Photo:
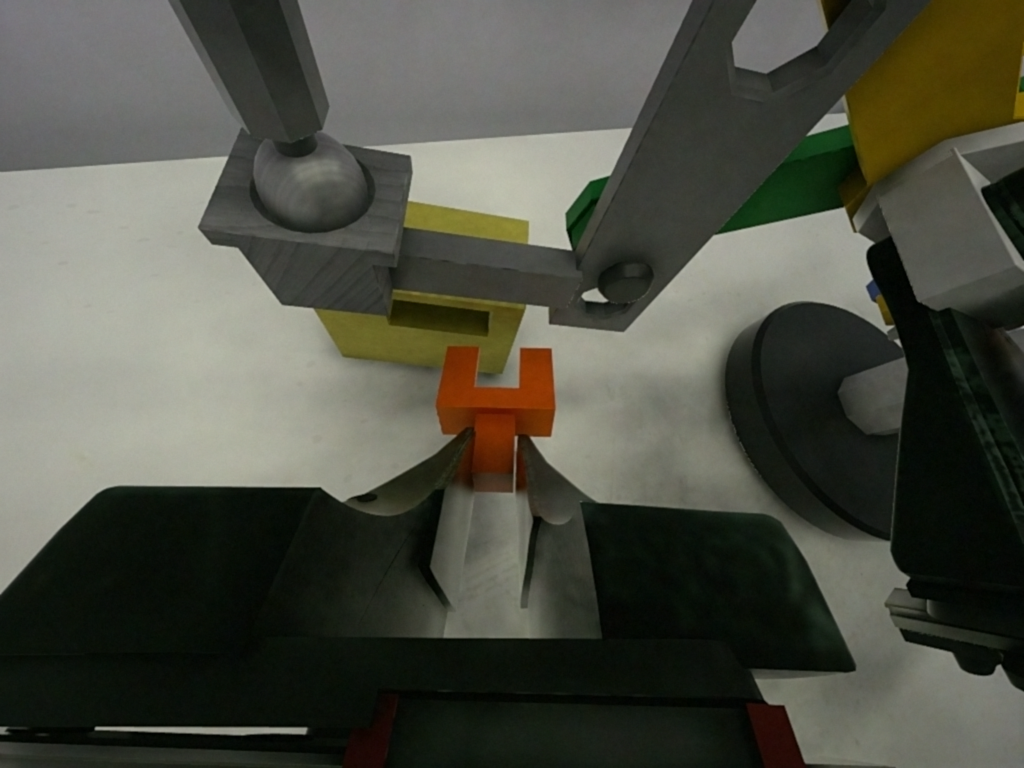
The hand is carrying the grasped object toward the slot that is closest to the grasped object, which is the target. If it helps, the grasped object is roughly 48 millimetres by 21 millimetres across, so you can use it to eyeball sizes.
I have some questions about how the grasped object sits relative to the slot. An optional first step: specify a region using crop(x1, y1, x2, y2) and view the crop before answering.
crop(320, 180, 720, 580)
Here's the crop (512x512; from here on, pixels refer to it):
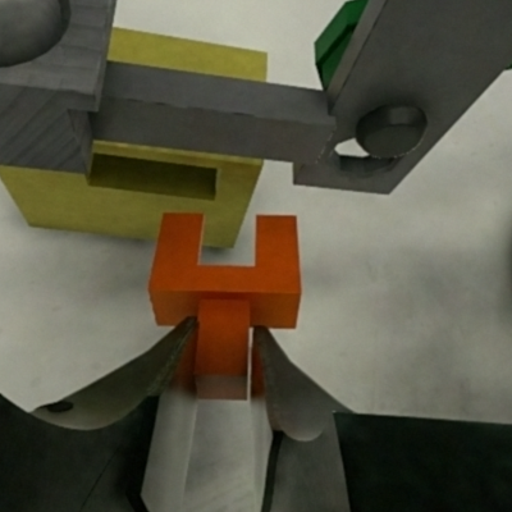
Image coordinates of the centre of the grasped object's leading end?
[230, 233]
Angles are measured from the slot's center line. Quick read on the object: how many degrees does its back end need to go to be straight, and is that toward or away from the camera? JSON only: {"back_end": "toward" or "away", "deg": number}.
{"back_end": "away", "deg": 18}
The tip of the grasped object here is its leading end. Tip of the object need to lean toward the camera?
Yes
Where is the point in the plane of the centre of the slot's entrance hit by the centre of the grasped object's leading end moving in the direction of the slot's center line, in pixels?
[233, 186]
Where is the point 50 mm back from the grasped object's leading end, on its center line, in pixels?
[222, 351]
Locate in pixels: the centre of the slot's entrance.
[151, 177]
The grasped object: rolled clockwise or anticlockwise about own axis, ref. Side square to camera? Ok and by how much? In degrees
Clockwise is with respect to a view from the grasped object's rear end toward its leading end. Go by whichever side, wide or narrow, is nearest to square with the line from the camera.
anticlockwise, 4°
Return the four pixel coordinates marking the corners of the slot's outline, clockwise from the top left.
[77, 150], [221, 169], [214, 201], [87, 185]
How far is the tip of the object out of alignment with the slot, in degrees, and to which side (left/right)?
2 degrees, right
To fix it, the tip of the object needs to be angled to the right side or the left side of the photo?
It needs to be angled to the left side.
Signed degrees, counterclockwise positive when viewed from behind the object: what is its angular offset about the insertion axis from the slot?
+10
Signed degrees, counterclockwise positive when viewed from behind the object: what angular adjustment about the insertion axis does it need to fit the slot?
-10
